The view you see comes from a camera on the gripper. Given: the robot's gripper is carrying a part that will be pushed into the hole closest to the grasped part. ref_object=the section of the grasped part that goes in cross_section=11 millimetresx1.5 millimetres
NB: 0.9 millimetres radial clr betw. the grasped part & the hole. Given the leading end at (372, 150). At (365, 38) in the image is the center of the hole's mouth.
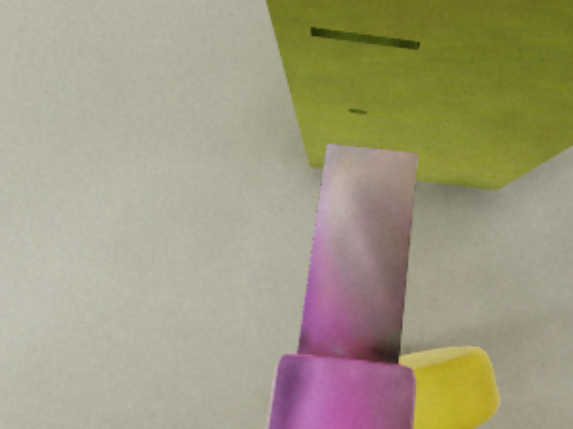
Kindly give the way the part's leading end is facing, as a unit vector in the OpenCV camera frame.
[0.09, -0.92, 0.38]
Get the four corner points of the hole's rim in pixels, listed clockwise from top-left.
(310, 27), (420, 41), (417, 50), (311, 35)
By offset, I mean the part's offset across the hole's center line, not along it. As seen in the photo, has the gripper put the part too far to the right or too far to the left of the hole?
It has put it too far to the right.
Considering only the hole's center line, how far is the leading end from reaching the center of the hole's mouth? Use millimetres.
13 mm
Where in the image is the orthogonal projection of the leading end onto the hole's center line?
(352, 144)
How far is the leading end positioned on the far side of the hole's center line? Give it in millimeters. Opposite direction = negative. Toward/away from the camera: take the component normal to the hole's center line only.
+3
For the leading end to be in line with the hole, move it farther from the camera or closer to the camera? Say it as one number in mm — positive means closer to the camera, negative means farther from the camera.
+3
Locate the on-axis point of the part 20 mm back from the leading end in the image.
(354, 306)
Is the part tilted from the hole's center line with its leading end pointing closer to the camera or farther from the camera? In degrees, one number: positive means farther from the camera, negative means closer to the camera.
+21
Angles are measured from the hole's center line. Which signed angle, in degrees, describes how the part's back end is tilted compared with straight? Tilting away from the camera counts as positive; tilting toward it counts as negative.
-21°
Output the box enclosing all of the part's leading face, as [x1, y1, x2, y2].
[326, 142, 418, 158]
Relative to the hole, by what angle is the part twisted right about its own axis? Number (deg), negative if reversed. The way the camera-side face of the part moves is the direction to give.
-2
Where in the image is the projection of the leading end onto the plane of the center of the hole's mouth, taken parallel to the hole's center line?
(384, 48)
